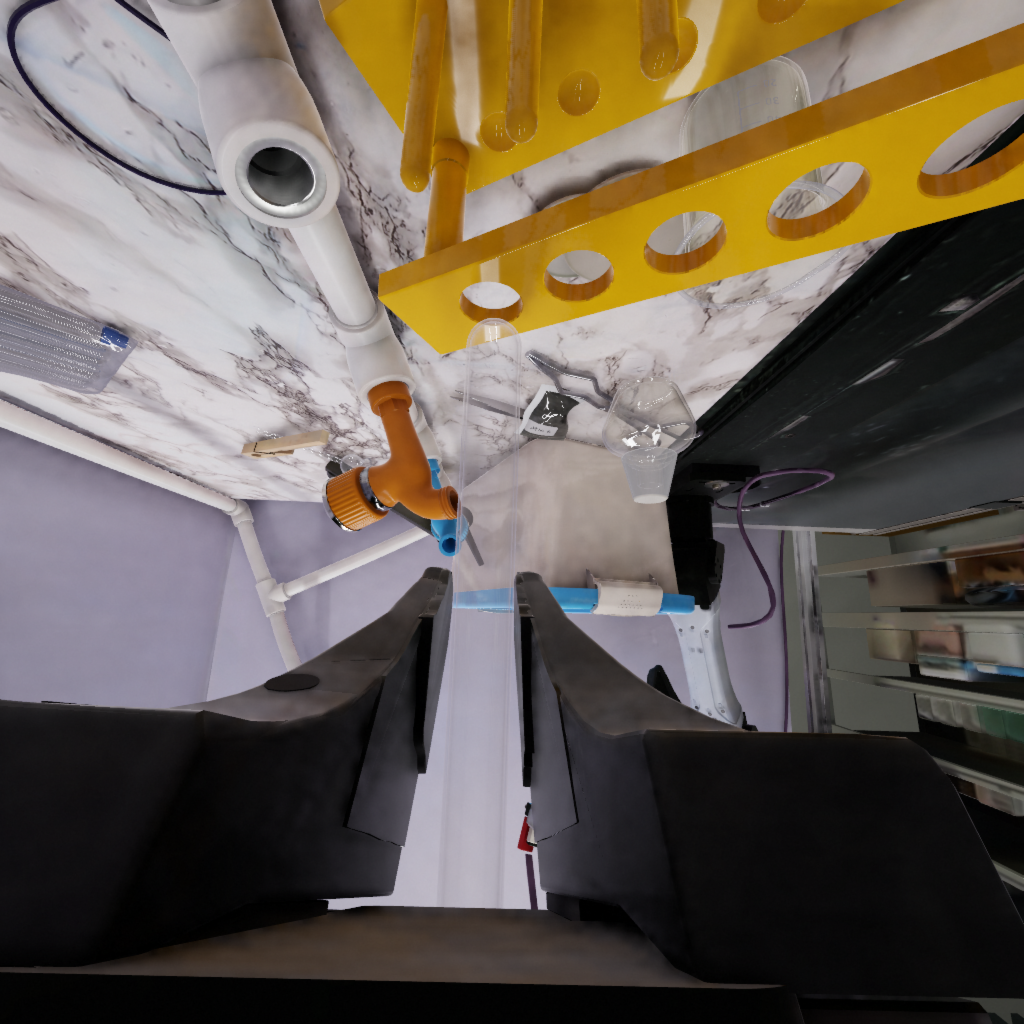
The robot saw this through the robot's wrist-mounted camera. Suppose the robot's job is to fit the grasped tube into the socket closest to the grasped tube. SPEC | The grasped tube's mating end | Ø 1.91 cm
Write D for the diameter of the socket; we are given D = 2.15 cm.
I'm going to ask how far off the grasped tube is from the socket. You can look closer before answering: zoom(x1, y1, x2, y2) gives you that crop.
zoom(330, 240, 630, 540)
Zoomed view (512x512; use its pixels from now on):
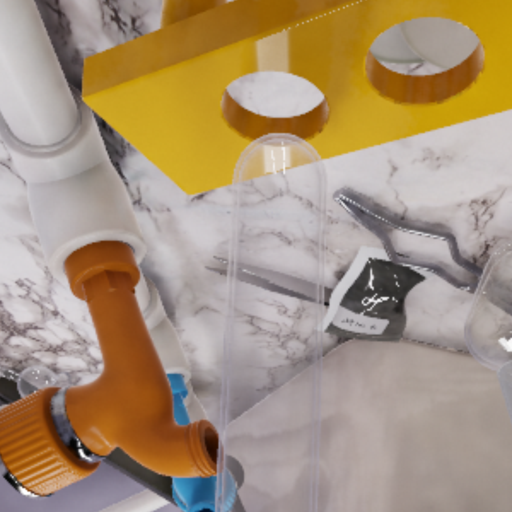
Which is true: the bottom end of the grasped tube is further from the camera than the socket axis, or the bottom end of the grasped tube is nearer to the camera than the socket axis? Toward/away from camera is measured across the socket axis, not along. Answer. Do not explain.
further
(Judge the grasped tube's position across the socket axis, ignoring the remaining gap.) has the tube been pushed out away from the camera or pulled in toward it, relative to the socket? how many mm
pushed out away from the camera, 2.9 mm
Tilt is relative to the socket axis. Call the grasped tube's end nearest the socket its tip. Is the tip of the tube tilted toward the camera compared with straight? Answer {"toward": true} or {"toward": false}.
{"toward": true}
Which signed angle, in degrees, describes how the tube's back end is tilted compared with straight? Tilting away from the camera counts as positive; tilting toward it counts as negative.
+3.9°
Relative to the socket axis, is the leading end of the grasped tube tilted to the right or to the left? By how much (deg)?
left, 0.2°
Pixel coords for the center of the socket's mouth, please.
(274, 111)
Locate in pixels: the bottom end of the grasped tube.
(282, 140)
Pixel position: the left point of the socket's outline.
(220, 107)
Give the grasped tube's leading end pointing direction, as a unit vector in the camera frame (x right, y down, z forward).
[0.03, -0.99, 0.16]
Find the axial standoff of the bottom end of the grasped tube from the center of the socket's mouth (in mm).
4.7 mm
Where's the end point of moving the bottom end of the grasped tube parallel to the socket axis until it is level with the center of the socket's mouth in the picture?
(283, 121)
